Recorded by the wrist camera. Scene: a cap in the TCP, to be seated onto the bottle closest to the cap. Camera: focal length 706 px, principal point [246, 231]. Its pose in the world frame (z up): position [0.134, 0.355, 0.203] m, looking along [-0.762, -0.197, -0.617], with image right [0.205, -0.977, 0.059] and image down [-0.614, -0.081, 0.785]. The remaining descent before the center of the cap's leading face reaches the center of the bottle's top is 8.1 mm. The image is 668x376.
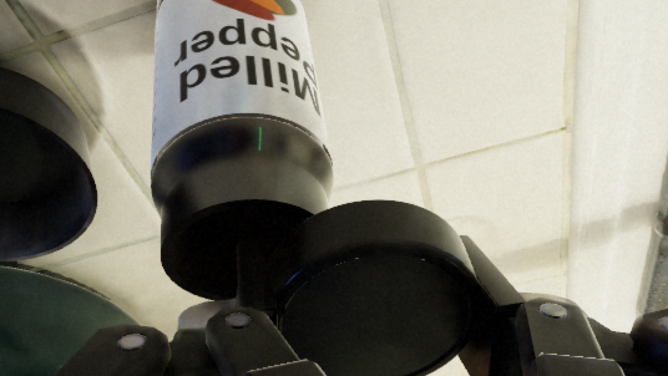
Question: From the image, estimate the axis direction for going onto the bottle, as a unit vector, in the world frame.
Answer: [0.00, 0.00, -1.00]
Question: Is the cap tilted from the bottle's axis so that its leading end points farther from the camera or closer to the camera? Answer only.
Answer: Farther
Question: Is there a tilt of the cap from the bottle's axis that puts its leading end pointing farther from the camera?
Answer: Yes
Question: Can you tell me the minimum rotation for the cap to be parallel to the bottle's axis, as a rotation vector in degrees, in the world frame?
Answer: [4, -11, 0]
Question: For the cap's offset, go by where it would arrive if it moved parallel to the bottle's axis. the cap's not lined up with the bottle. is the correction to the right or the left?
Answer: to the left
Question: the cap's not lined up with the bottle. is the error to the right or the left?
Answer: to the right
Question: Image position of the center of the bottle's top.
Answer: [247, 256]
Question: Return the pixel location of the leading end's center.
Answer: [364, 278]
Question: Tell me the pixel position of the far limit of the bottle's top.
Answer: [259, 302]
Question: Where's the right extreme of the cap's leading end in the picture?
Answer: [466, 265]
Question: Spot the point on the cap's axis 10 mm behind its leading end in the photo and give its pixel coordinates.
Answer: [371, 311]
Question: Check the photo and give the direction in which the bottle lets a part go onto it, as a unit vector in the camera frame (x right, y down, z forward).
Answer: [-0.06, -0.79, 0.62]
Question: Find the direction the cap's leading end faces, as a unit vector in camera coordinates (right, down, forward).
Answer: [-0.03, -0.64, 0.77]
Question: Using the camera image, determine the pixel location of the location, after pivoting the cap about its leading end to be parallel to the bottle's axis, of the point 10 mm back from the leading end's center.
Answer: [372, 317]
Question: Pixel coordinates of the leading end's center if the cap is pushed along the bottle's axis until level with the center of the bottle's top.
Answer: [358, 249]
